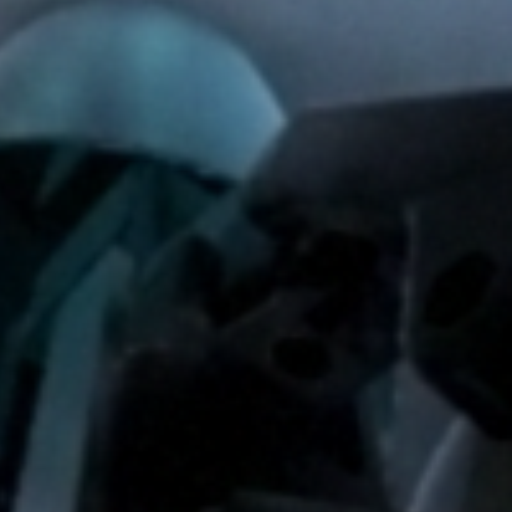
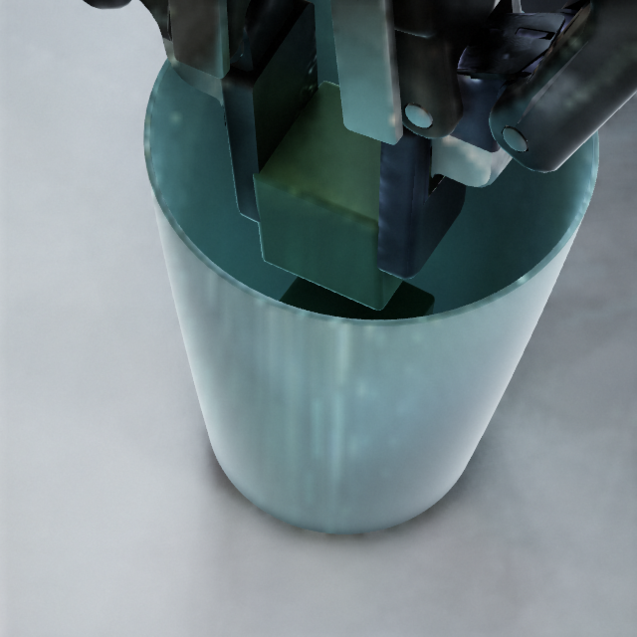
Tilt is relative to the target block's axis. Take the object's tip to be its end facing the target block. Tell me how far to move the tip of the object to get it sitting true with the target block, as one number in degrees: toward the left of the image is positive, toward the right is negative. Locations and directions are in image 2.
6°
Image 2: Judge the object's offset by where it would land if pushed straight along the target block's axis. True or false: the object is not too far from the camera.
False
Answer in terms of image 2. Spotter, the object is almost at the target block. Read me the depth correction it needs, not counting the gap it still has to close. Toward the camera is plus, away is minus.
+3 mm
